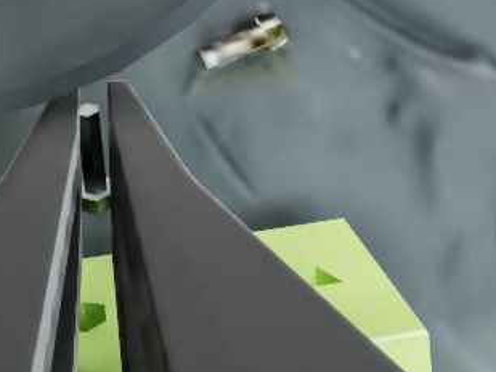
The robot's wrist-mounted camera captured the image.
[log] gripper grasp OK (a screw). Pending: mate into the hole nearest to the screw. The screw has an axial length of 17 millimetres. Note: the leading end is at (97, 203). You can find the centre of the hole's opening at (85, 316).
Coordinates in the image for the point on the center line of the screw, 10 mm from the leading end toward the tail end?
(91, 147)
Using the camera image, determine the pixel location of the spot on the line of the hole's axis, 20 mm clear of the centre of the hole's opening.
(71, 199)
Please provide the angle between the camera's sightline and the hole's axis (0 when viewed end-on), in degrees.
54
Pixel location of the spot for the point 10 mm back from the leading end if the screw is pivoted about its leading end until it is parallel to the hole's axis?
(90, 143)
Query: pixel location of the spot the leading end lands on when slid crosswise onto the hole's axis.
(71, 203)
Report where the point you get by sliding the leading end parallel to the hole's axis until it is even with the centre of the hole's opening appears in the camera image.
(110, 317)
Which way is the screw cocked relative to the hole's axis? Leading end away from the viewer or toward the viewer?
Away
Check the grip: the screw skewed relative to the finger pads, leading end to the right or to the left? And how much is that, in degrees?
5° right
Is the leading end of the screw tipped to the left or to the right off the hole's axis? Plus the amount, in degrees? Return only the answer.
0°
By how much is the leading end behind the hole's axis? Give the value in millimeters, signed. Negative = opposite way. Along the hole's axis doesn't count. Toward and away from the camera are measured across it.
-1.3
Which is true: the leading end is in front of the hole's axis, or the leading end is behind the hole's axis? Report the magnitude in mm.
1.3 mm in front
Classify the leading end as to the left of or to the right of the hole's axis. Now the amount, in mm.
4.1 mm right
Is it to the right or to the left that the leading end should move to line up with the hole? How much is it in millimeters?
4.1 mm left
